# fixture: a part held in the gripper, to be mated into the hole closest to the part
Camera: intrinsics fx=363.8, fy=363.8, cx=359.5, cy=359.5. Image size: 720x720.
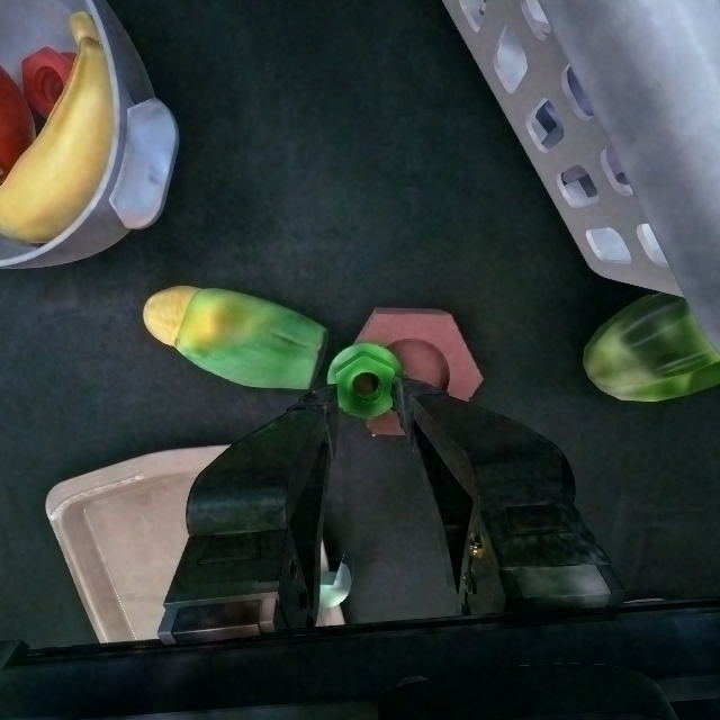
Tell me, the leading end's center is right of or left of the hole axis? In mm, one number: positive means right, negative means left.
-19.4
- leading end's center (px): [365, 380]
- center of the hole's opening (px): [410, 377]
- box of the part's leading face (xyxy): [327, 342, 403, 417]
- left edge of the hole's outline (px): [371, 381]
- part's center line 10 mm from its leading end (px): [365, 386]
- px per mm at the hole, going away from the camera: 2.2
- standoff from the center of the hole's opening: 1.1 mm
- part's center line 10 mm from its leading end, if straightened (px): [364, 387]
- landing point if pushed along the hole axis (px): [365, 379]
